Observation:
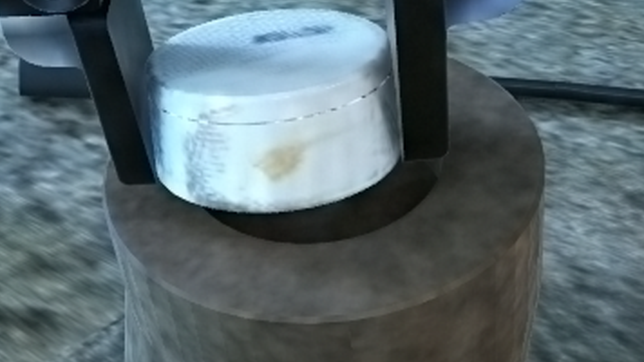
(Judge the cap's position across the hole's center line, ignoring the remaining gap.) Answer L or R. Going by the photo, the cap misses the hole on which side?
L
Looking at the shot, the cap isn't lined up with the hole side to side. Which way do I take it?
Right
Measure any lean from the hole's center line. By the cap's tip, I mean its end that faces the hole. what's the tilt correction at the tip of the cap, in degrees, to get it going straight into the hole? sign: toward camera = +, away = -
-13°
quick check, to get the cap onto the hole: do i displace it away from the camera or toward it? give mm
away from the camera, 4 mm
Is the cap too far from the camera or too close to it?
Too close to the camera, by 4 mm.
